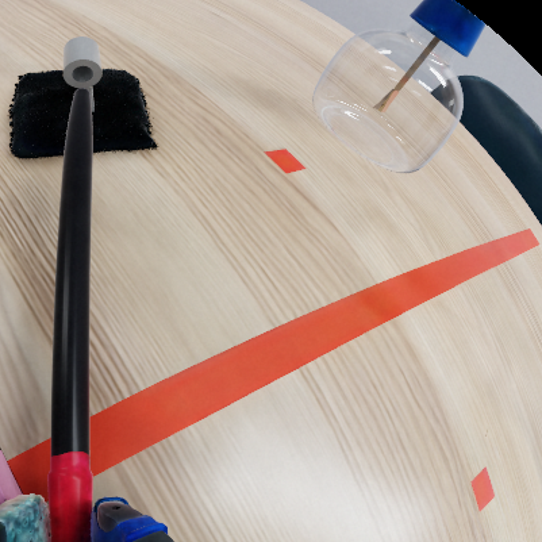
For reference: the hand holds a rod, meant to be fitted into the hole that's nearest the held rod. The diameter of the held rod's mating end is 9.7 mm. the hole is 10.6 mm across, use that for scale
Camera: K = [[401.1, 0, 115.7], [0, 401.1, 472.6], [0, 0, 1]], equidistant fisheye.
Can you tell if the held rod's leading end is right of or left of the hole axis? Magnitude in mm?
left, 0.6 mm

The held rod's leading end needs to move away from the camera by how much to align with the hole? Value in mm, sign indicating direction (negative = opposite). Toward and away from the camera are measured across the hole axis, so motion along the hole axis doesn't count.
0.0

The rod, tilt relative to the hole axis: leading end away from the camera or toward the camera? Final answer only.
toward
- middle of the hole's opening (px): (82, 74)
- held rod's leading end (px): (82, 91)
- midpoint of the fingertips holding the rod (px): (72, 499)
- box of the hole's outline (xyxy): [72, 66, 93, 82]
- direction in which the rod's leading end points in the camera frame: [-0.01, -1.00, 0.04]
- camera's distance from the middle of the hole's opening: 23.7 cm
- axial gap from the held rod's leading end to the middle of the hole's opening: 21.2 mm
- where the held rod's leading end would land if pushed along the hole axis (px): (81, 74)
